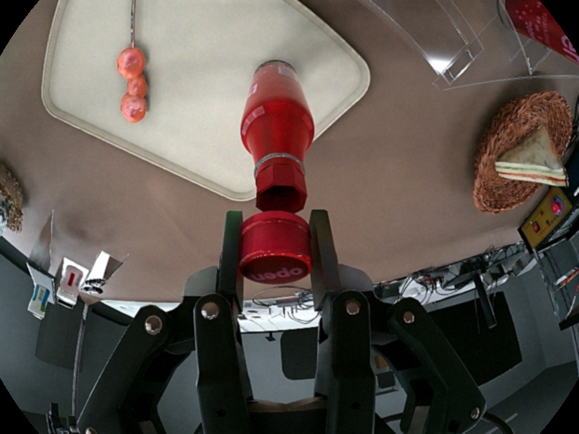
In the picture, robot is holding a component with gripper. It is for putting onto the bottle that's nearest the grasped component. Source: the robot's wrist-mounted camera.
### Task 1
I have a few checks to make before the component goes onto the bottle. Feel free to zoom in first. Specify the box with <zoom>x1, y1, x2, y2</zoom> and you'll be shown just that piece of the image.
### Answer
<zoom>200, 140, 360, 300</zoom>
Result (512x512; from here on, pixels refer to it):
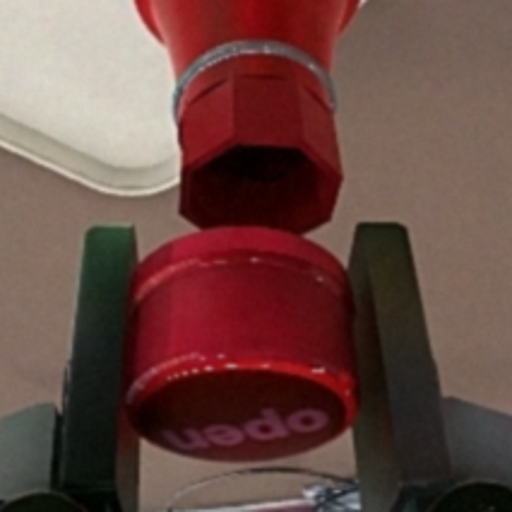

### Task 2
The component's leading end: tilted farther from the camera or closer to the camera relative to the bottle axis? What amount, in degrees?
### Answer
farther, 1 degree

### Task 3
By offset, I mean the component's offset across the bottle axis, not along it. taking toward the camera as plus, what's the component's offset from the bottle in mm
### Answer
-2.0 mm

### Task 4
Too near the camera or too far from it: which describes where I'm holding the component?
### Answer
Too far from it.

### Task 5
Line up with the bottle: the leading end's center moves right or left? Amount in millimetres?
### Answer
right, 3.2 mm
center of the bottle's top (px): [259, 196]
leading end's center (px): [239, 301]
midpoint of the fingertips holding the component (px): [237, 266]
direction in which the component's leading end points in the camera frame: [-0.05, -0.77, 0.64]
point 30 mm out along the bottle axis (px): [269, 387]
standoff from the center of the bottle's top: 16.3 mm
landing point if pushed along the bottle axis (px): [237, 206]
